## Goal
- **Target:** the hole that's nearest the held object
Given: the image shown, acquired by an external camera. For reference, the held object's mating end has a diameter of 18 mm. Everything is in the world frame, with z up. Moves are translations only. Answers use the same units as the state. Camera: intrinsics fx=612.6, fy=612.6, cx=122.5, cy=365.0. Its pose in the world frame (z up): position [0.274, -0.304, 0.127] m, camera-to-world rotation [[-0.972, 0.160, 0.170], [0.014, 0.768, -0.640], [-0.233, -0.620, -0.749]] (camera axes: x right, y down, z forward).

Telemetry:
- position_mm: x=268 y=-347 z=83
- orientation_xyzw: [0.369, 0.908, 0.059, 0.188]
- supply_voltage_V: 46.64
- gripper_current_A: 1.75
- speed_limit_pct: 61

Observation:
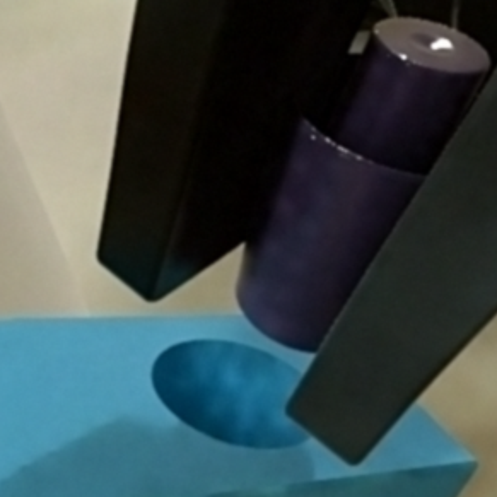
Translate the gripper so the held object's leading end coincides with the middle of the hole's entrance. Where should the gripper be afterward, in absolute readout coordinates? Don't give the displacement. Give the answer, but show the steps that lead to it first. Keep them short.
Now at x=268 y=-347 z=83
Move by x=8 y=3 z=-10
x: 268 + 8 = 276
y: -347 + 3 = -344
z: 83 - 10 = 73
Answer: x=276 y=-344 z=73
